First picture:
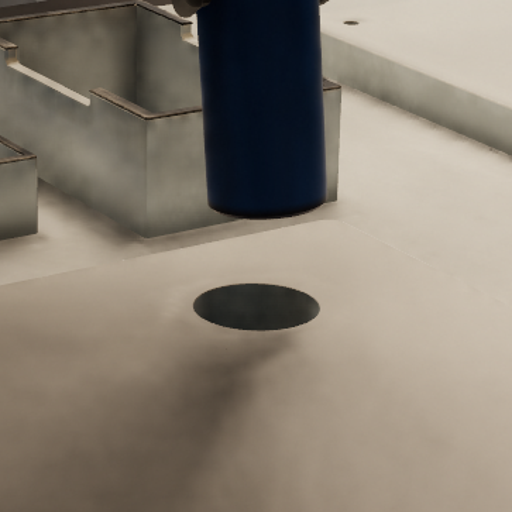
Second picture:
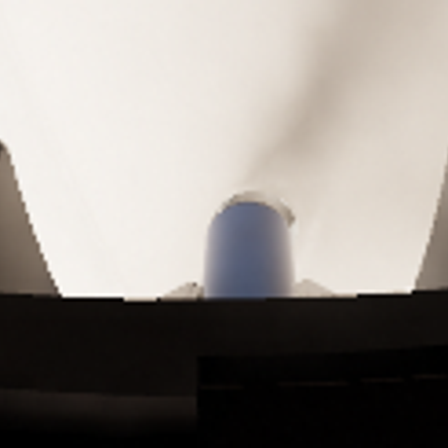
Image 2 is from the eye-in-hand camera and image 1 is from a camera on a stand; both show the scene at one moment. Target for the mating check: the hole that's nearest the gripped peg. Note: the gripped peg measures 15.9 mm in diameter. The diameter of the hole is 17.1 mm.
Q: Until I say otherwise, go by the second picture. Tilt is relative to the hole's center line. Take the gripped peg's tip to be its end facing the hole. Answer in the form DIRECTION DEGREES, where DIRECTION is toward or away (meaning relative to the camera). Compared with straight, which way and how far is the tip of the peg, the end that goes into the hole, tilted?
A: toward 4

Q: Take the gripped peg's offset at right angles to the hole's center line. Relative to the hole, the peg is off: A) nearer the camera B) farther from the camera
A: A

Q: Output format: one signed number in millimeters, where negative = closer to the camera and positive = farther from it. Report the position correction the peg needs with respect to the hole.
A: 5.2

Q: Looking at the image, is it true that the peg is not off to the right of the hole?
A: Yes

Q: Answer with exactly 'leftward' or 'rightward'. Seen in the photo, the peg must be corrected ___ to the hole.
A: rightward

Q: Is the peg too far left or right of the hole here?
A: left

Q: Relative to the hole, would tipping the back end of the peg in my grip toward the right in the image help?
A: No

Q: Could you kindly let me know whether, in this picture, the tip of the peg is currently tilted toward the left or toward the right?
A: The tip is tilted toward the left.

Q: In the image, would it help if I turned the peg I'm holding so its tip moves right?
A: Yes
